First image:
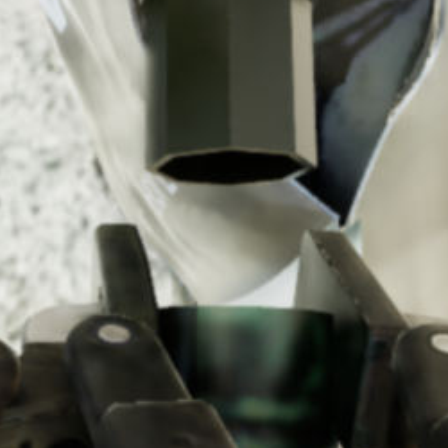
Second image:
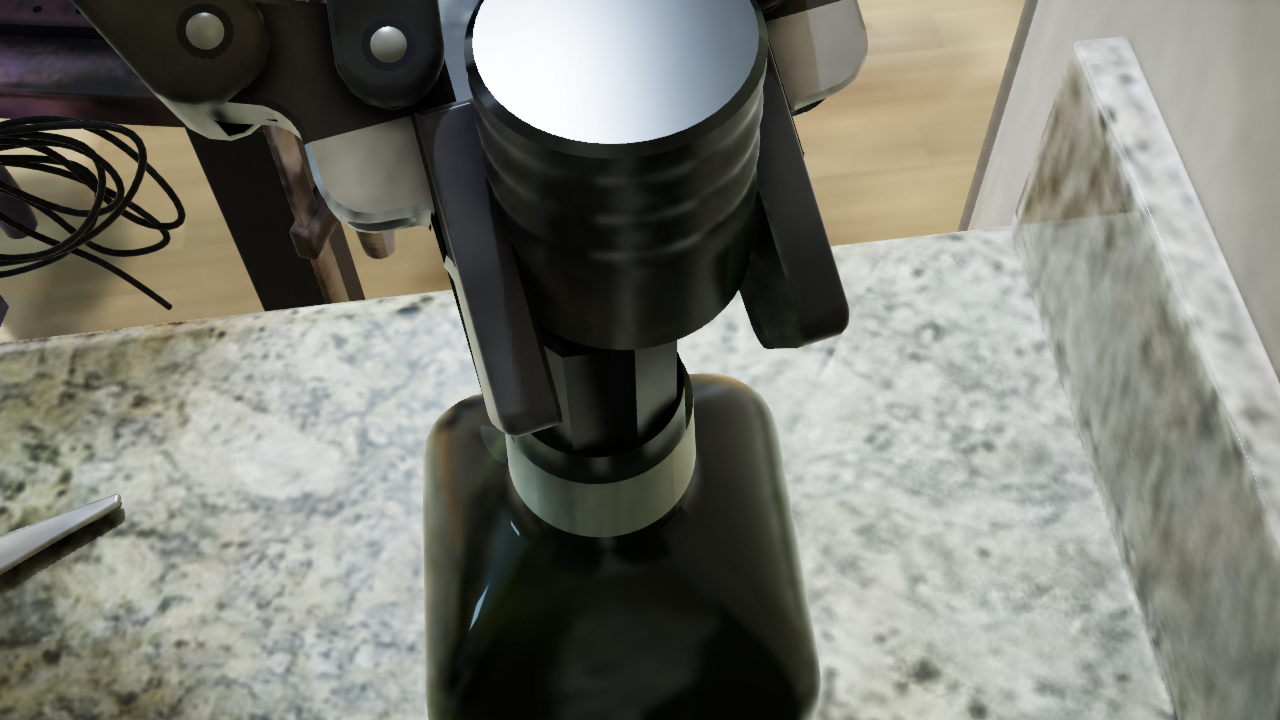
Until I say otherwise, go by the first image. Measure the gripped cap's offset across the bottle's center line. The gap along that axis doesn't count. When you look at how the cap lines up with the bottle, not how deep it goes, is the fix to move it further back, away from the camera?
No
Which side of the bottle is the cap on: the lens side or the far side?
the far side
